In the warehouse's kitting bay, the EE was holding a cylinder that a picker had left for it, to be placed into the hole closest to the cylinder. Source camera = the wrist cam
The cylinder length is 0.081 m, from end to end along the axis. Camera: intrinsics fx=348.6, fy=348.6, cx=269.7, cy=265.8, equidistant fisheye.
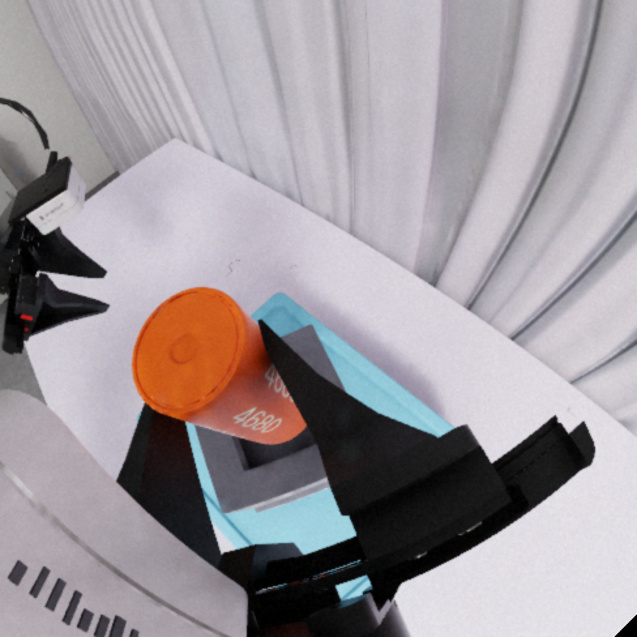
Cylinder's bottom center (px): x=273, y=400
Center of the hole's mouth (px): x=270, y=416
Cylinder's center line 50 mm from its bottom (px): x=226, y=374
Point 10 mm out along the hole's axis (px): x=267, y=412
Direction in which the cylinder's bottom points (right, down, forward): [0.38, 0.54, 0.76]
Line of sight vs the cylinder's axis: 25 degrees
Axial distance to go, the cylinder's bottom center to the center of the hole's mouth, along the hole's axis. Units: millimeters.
Unclear from this far: about 14 to 35 mm. A closer look would settle it.
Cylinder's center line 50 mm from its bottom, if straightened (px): x=251, y=369
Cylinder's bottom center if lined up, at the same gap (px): x=263, y=408
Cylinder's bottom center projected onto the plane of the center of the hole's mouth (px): x=279, y=409
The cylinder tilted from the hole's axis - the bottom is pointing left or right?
Right
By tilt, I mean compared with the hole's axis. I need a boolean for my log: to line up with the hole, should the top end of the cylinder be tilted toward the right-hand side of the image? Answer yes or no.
yes
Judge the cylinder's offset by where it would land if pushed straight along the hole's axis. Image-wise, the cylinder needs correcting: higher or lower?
Lower
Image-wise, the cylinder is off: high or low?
High
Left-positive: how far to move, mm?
5.0 mm
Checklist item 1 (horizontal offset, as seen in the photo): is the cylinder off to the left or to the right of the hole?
Right
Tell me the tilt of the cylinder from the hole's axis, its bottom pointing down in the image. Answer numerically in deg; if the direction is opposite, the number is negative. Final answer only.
-1
